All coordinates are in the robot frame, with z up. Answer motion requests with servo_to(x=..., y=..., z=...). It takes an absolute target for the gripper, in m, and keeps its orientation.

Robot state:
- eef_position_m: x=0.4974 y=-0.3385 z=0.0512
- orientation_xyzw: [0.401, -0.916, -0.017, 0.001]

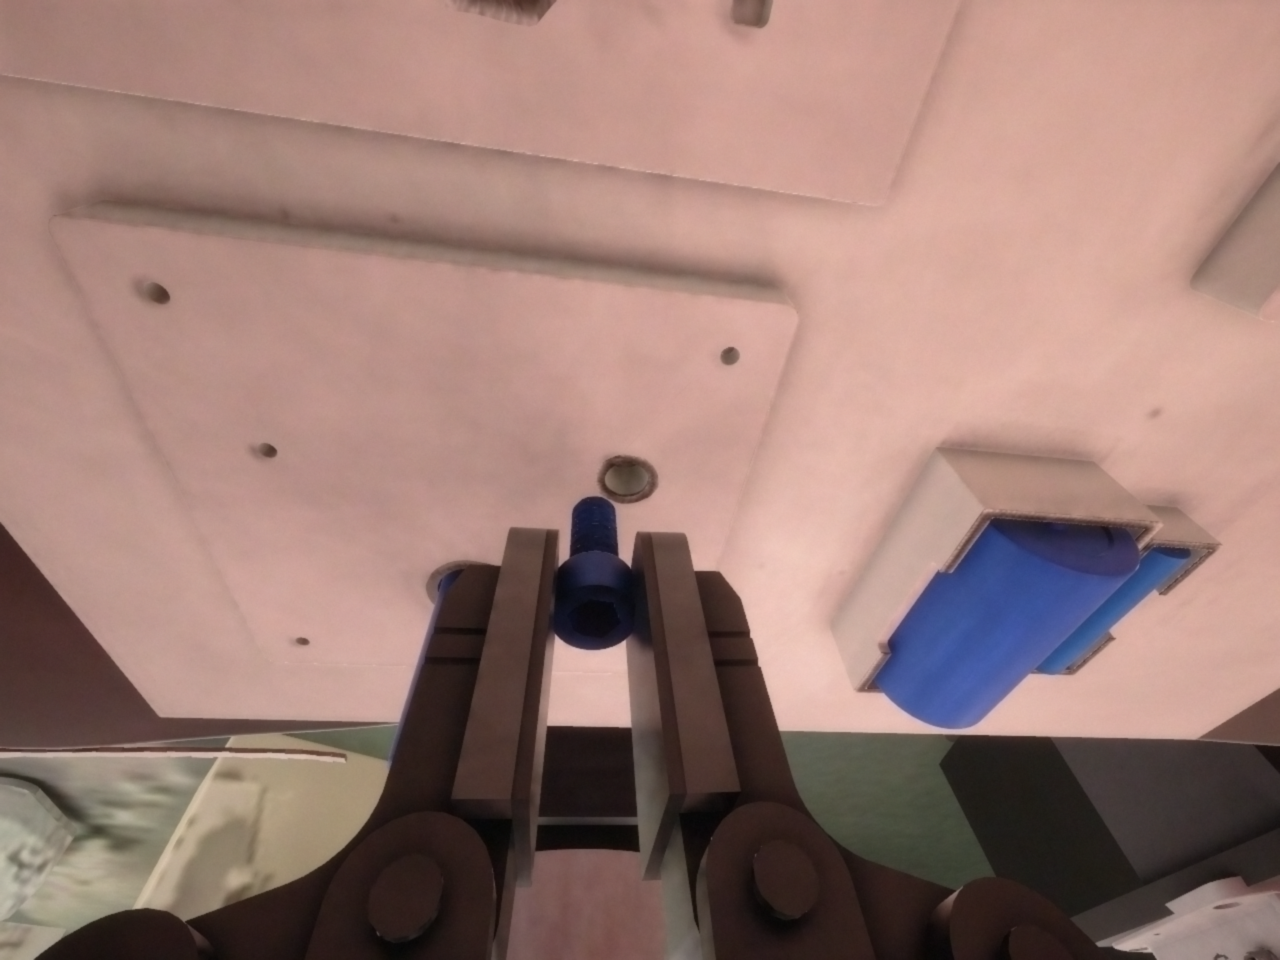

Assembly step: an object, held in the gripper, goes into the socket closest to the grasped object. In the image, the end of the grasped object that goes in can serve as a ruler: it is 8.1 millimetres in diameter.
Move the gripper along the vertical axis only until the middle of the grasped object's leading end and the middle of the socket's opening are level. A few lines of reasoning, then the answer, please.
Now at x=0.4974 y=-0.3385 z=0.0512
Move by x=0.0000 y=0.0000 z=-0.0101
x: 0.4974 + 0.0000 = 0.4974
y: -0.3385 + 0.0000 = -0.3385
z: 0.0512 - 0.0101 = 0.0411
Answer: servo_to(x=0.4974, y=-0.3385, z=0.0411)
